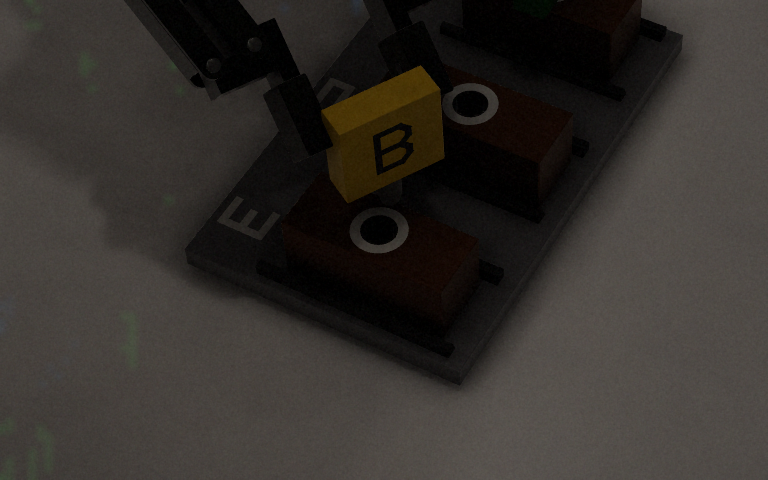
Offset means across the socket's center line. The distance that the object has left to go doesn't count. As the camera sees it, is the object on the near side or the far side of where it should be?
the far side
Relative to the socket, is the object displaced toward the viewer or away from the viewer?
Away from the viewer
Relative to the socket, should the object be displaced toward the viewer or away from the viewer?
Toward the viewer
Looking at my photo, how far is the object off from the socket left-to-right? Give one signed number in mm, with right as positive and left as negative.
+3 mm
